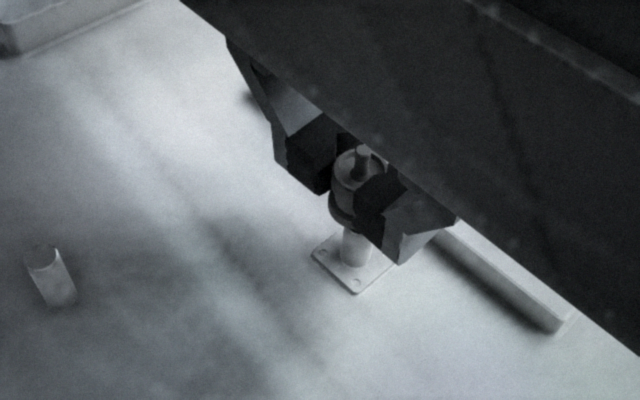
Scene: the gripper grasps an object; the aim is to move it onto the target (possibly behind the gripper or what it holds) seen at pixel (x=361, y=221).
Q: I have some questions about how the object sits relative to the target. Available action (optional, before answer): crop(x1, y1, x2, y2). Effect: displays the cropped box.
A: crop(260, 120, 410, 270)
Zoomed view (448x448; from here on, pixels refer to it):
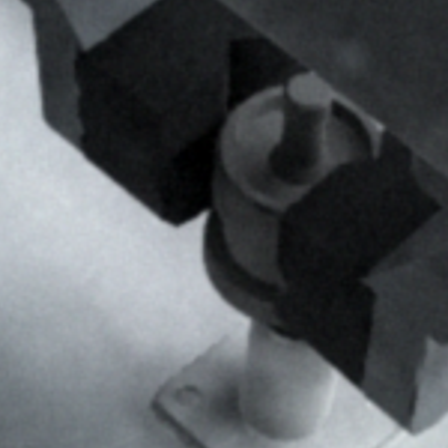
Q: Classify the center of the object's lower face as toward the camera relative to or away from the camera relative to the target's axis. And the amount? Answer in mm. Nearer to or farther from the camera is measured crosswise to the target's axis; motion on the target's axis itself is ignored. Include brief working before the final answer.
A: Bottom at (289, 256), target at (302, 304)
Gap along the axis ≈ 1.3 mm
Pushed straight on, it lands at (288, 265)
Its miss has a component of 35.0 px away from the camera
Scale that way ≈ 9.46 px/mm
Offset = 35.0 / 9.46 = 3.7 mm
So: Away, 3.7 mm
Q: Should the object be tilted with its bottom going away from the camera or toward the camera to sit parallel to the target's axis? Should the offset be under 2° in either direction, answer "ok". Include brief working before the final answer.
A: If it were straight, the object would be seen about 38° from end-on
It's seen about 35° from end-on
Its upper end leans 38 - 35 = 3° toward the camera, so its bottom points away from the camera
So: Toward
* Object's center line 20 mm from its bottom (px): (306, 107)
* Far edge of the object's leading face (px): (301, 187)
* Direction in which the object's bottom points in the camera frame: [-0.02, 0.57, 0.82]
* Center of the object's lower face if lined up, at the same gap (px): (304, 294)
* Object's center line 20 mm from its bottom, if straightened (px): (315, 99)
